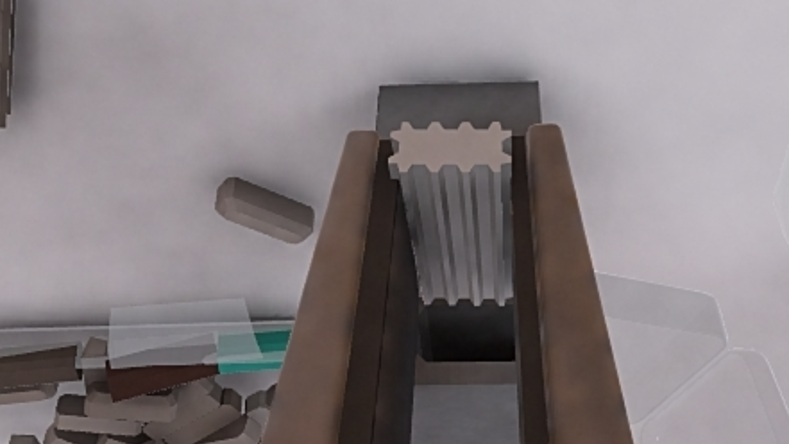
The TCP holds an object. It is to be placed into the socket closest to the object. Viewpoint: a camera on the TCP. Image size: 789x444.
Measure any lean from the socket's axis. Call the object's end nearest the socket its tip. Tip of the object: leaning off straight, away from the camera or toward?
Away
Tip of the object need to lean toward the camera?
Yes
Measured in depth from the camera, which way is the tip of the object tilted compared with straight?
Away from the camera
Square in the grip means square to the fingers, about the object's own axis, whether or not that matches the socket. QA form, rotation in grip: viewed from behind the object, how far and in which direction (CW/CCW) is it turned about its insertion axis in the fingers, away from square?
2.4° CW
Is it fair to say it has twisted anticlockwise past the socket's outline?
No
